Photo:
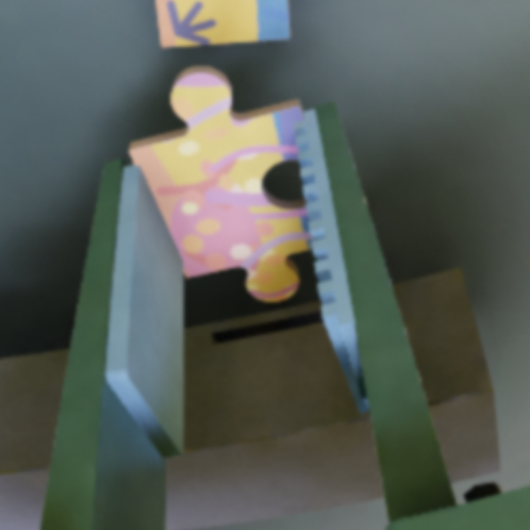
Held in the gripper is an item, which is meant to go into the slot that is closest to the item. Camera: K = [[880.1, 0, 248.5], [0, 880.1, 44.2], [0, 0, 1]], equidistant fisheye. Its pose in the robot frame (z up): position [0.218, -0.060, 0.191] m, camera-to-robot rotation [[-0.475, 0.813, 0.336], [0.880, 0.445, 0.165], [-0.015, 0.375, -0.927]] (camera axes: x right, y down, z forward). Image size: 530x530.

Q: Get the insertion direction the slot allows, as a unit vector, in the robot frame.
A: [0.68, 0.66, -0.30]
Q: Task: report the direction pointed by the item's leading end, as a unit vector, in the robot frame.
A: [0.70, 0.71, -0.08]
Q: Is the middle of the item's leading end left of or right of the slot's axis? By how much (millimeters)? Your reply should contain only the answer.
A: right, 2.6 mm
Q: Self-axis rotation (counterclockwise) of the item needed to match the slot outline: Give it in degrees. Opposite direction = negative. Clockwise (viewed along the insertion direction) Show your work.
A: Across its leading end, its midline runs from [261, 301] to [297, 292]
Matched to the slot, that would run from [261, 301] to [297, 292]
So it's rolled about 0°
Final answer: 0
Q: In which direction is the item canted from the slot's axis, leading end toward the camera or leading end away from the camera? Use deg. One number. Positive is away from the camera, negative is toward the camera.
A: -13
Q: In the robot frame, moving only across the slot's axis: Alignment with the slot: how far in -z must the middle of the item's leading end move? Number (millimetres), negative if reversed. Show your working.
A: Move right ≈ -2.6 mm, along [-0.73, 0.64, -0.25]
Move away from the camera ≈ 9.8 mm, along [-0.02, -0.39, -0.92]
z: -2.6 × -0.25 + 9.8 × -0.92 = -8.4 mm
Final answer: 8.4
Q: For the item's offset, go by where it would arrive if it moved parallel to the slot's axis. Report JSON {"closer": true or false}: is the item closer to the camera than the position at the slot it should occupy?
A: {"closer": true}
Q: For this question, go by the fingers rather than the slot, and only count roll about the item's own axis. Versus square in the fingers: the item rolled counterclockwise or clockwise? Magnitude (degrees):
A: clockwise, 1°
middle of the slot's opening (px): [278, 325]
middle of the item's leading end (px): [279, 297]
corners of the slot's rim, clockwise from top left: [211, 333], [346, 305], [348, 316], [211, 344]
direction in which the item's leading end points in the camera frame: [0.29, 0.86, 0.43]
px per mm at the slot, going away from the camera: 3.8
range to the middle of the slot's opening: 19.5 cm
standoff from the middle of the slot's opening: 23.4 mm
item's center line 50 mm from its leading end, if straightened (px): [199, 118]
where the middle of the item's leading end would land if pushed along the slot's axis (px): [306, 354]
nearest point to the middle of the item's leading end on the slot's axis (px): [250, 266]
